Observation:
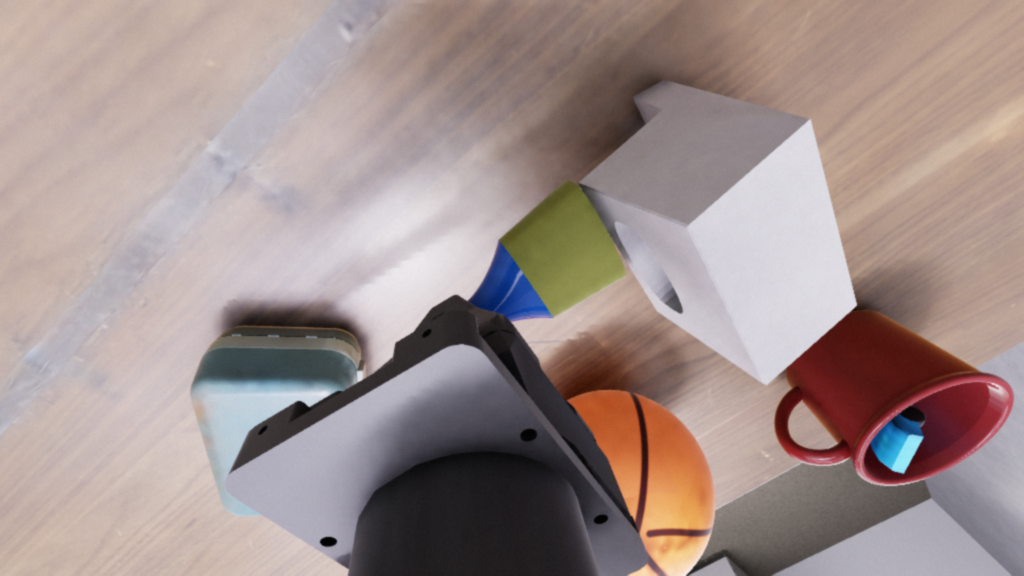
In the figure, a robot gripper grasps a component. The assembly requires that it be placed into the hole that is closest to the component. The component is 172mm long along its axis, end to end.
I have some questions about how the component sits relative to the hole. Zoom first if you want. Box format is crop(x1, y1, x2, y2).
crop(440, 120, 750, 430)
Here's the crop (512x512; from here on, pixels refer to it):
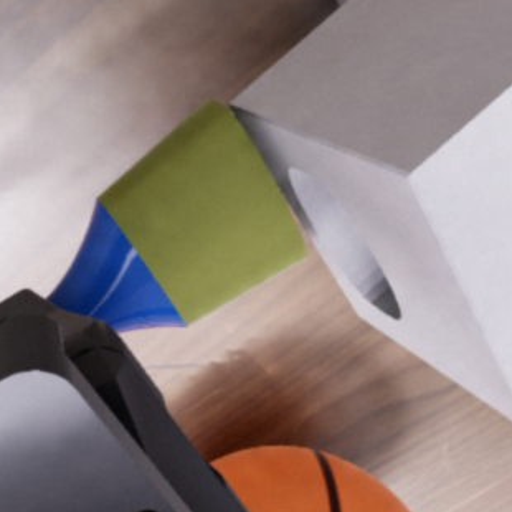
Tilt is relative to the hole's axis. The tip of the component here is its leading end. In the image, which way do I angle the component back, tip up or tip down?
Tip up
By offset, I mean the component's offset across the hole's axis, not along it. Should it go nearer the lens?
Yes
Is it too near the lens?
No
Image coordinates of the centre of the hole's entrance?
(346, 247)
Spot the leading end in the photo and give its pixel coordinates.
(259, 182)
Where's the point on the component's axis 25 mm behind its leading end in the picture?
(184, 237)
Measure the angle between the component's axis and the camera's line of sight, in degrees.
77
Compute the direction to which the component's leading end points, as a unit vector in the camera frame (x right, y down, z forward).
[0.81, -0.59, 0.01]
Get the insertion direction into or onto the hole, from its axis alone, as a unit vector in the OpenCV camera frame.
[0.76, -0.66, 0.01]
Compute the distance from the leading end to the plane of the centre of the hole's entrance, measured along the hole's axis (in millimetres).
5
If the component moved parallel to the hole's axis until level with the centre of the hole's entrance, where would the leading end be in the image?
(271, 171)
